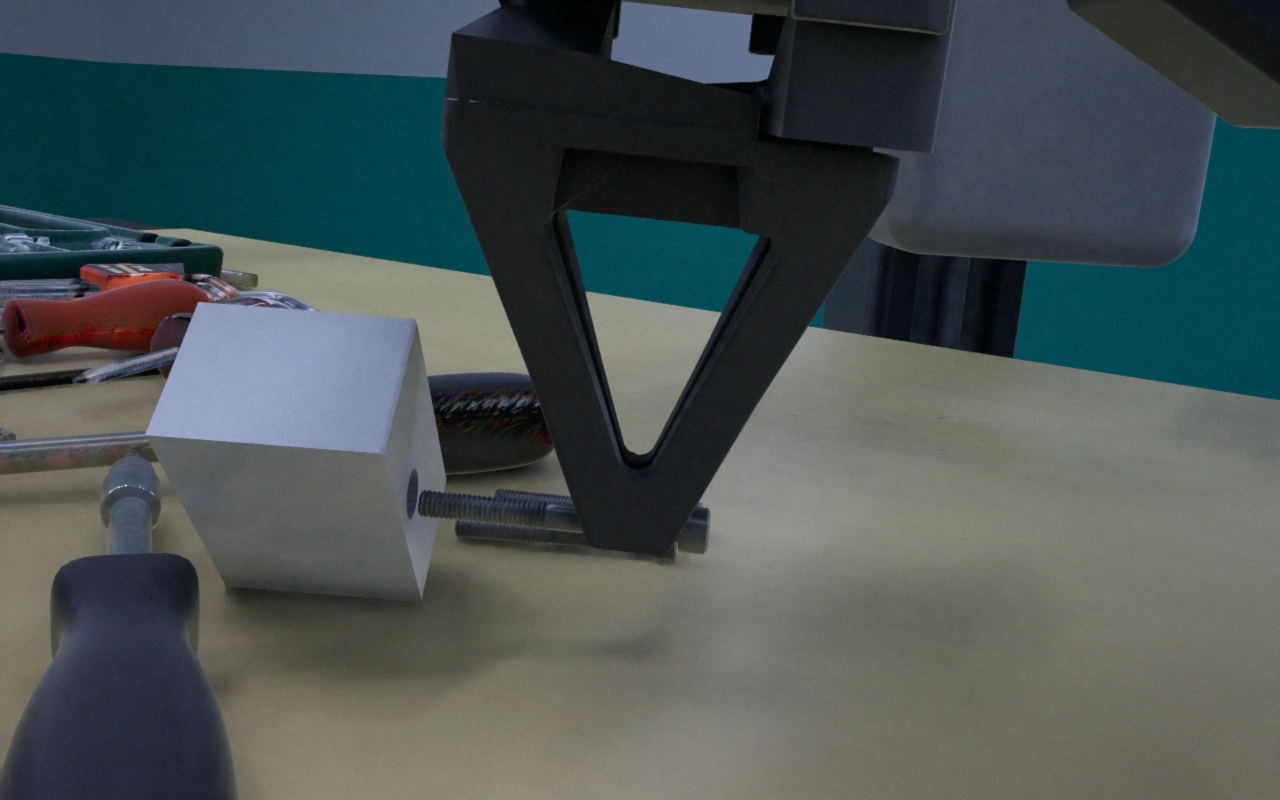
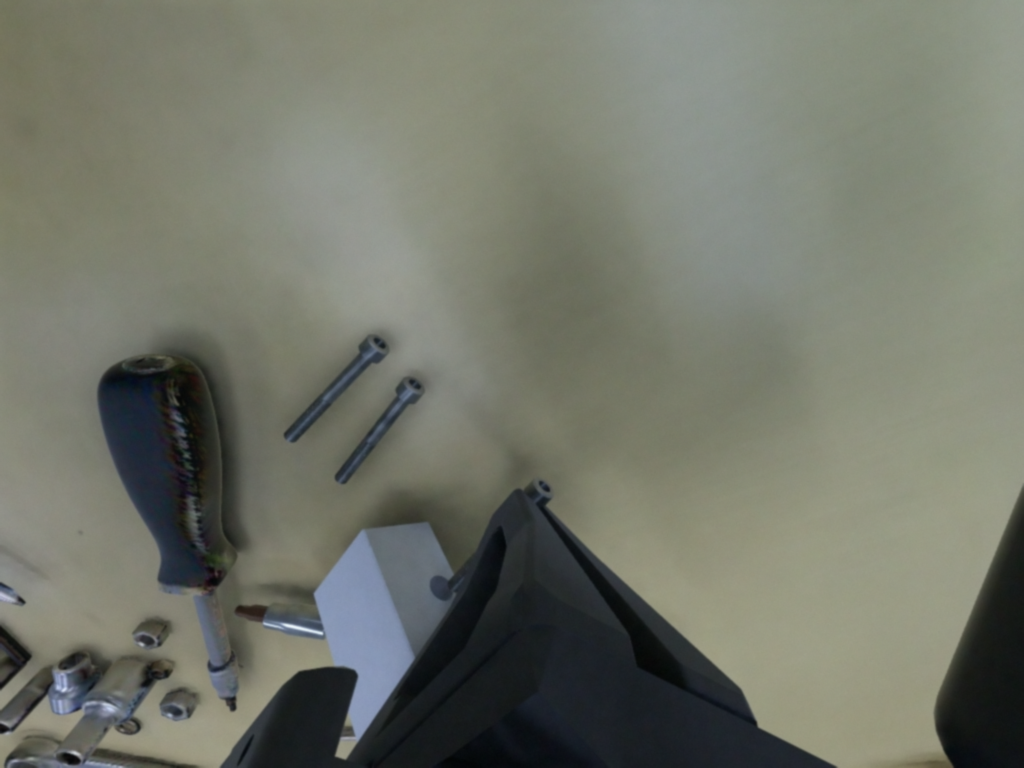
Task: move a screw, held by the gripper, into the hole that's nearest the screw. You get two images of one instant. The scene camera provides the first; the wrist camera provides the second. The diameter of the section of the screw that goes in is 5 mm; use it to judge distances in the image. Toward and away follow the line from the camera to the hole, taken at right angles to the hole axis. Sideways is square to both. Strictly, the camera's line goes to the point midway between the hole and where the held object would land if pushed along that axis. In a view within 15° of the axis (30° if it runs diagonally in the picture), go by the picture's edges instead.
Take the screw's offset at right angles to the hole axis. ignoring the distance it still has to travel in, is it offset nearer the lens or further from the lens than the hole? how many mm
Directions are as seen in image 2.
further from the lens, 2 mm
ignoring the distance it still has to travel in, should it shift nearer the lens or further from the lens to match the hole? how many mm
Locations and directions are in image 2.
nearer the lens, 2 mm
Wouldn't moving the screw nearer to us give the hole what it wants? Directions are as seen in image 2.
Yes
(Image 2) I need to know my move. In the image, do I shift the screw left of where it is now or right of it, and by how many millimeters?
Left of it, 3 mm
